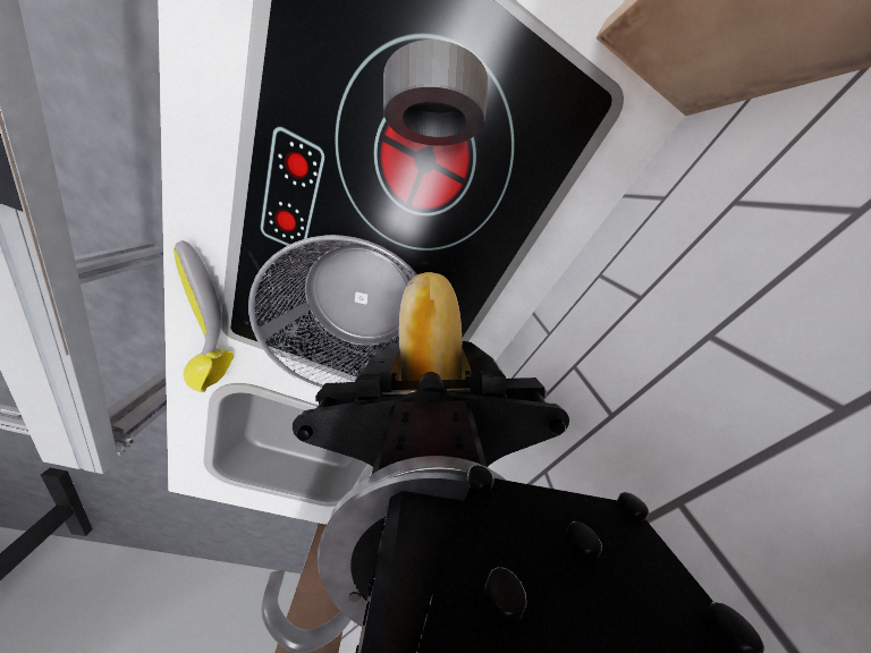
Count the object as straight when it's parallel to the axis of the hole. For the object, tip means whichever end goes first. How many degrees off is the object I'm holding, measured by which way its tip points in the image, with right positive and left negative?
-4.5°
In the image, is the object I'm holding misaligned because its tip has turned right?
No
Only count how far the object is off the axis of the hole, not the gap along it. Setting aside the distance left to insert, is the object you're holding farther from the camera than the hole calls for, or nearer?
Farther
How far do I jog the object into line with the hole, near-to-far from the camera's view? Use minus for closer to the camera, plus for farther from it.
-7.9 mm
